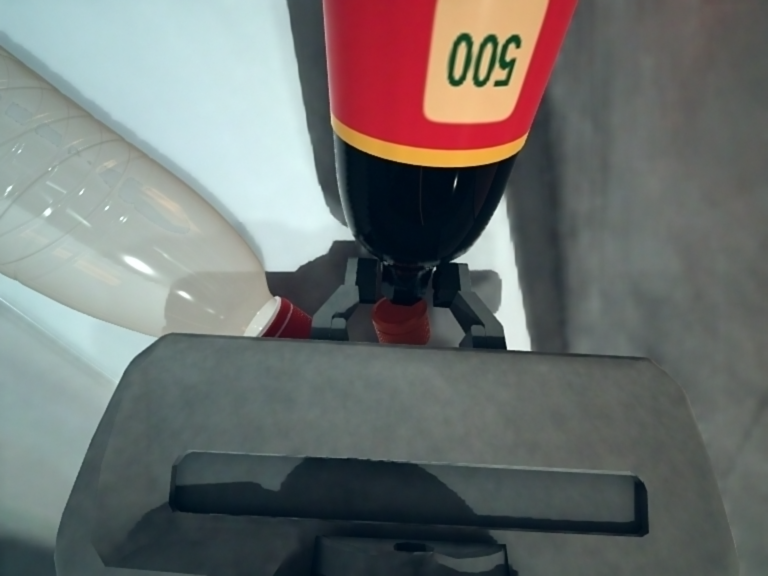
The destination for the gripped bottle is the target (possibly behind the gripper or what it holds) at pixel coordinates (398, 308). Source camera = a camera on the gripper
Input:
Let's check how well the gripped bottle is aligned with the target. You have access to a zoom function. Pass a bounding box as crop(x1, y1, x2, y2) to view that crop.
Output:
crop(290, 130, 520, 360)
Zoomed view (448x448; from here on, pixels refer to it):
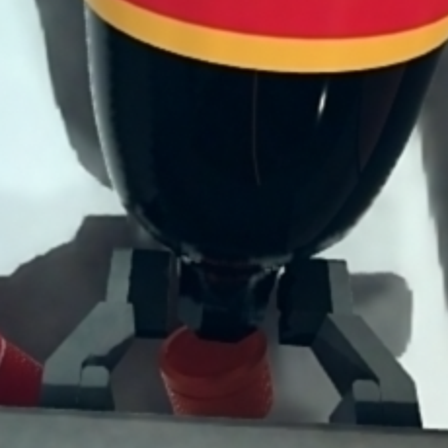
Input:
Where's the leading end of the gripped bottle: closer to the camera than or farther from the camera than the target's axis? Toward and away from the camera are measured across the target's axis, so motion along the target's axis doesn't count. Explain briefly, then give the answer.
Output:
Leading end at (221, 309), target at (211, 347)
Gap along the axis ≈ 6.2 mm
Pushed straight in, it lands at (224, 327)
Its miss has a component of 16.6 px farther from the camera
Scale that way ≈ 2.09 px/mm
Offset = 16.6 / 2.09 = 7.9 mm
So: Farther
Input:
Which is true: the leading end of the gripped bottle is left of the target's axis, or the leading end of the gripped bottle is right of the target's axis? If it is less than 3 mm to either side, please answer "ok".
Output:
Right
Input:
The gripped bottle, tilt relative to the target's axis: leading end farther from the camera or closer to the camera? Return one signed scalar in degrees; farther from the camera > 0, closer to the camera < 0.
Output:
16
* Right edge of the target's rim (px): (257, 337)
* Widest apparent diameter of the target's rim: 93 px
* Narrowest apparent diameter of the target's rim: 56 px
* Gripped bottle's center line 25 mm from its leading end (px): (230, 241)
